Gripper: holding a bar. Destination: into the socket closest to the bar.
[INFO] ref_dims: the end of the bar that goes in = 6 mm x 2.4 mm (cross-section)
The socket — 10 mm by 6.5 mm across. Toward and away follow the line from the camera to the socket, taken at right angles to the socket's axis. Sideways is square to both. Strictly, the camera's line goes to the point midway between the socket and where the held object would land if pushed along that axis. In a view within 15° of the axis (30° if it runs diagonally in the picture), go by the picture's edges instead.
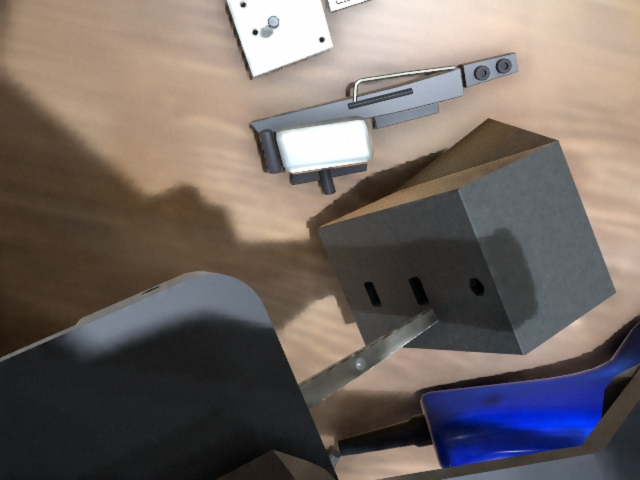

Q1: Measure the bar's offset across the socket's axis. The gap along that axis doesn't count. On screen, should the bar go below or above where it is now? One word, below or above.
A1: above

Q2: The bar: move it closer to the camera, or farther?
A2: Farther

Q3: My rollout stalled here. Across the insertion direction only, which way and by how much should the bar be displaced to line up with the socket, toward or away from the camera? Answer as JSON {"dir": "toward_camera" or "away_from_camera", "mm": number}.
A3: {"dir": "away_from_camera", "mm": 2.9}

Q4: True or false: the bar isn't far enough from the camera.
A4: True
